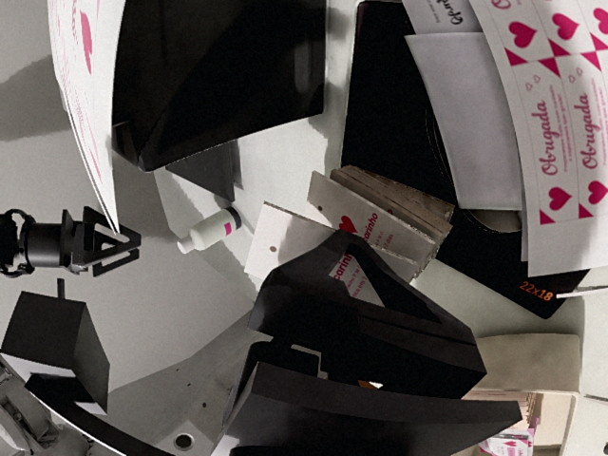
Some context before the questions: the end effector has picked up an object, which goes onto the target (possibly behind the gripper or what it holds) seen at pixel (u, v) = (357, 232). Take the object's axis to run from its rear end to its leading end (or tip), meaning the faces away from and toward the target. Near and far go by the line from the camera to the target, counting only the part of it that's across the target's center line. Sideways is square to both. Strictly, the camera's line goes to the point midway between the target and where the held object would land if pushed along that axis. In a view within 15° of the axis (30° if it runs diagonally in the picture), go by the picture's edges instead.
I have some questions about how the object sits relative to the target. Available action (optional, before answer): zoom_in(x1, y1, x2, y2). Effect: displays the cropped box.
zoom_in(230, 120, 520, 410)
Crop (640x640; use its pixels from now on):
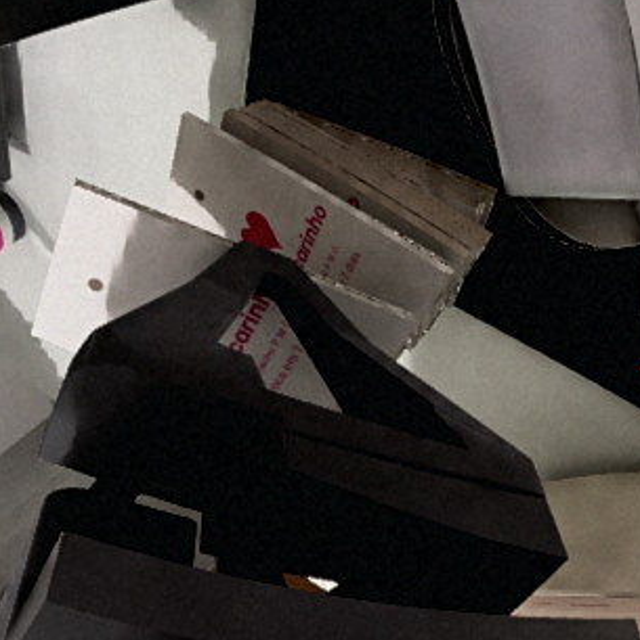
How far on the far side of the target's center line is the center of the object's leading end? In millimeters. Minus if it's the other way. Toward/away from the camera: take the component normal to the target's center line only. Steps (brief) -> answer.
Leading end at (215, 324), target at (281, 248)
Gap along the axis ≈ 39.0 mm
Pushed straight on, it lands at (293, 252)
Its miss has a component of 6.2 px closer to the camera
Scale that way ≈ 2.46 px/mm
Offset = 6.2 / 2.46 = 2.5 mm
Answer: -2.5
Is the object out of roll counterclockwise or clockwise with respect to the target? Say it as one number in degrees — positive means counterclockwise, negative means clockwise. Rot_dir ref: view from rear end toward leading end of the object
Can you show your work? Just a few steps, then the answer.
Across its leading end, its midline runs from (52, 259) to (368, 382)
Matched to the target, that would run from (49, 271) to (375, 371)
So it's rolled about 5° clockwise
Answer: -5
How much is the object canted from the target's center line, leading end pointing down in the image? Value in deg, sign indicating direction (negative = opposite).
-21
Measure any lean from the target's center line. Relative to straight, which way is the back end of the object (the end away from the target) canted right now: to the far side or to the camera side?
Camera side
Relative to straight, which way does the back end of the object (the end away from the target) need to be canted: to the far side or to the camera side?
Far side
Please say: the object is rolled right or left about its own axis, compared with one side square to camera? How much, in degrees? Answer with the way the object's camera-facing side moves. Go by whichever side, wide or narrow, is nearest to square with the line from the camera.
Right, 13°
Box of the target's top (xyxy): [158, 112, 446, 379]
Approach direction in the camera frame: [0.64, -0.45, 0.62]
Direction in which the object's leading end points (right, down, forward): [0.19, -0.47, 0.86]
